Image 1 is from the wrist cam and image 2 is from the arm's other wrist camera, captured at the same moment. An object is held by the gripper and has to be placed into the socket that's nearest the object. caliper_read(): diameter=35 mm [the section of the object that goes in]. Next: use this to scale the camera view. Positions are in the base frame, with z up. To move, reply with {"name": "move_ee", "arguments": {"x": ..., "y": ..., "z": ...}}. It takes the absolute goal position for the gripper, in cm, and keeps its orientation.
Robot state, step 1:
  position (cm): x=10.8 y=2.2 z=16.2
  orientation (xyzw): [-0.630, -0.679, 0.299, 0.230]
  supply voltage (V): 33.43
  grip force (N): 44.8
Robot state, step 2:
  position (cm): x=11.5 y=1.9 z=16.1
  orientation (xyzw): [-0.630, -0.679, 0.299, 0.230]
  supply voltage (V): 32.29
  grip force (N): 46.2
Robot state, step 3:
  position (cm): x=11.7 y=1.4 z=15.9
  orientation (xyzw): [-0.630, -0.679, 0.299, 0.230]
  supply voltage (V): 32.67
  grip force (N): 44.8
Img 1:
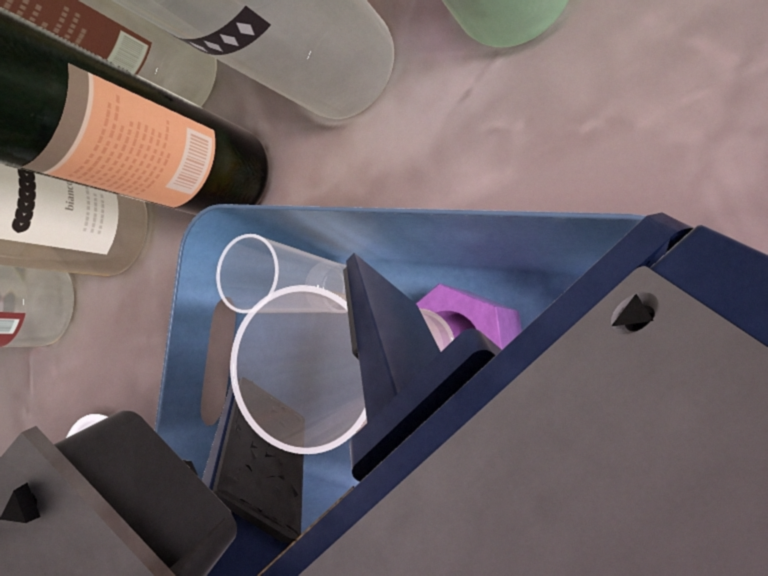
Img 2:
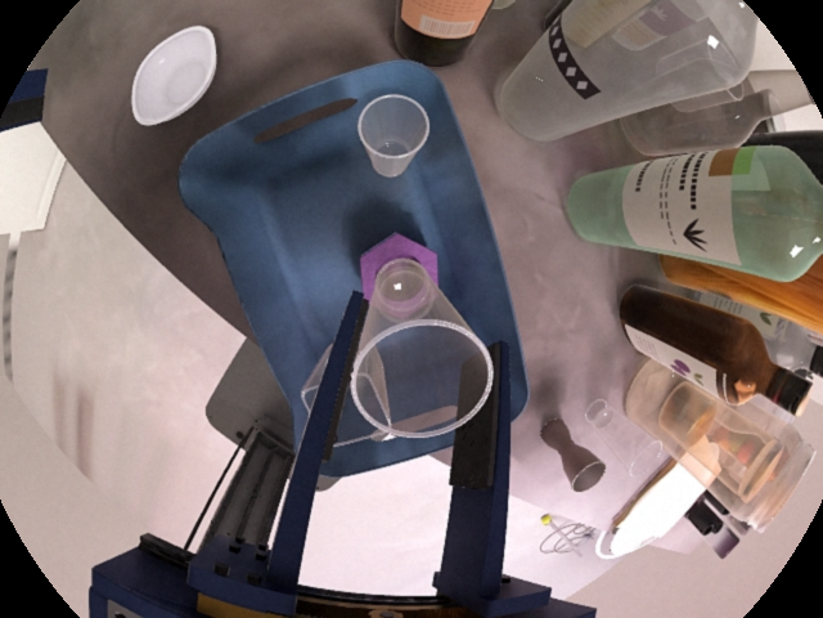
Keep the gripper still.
{"name": "move_ee", "arguments": {"x": 11.7, "y": 1.4, "z": 15.9}}

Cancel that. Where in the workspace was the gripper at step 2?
x=11.5 y=1.9 z=16.1

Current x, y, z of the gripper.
x=11.7 y=1.4 z=15.9
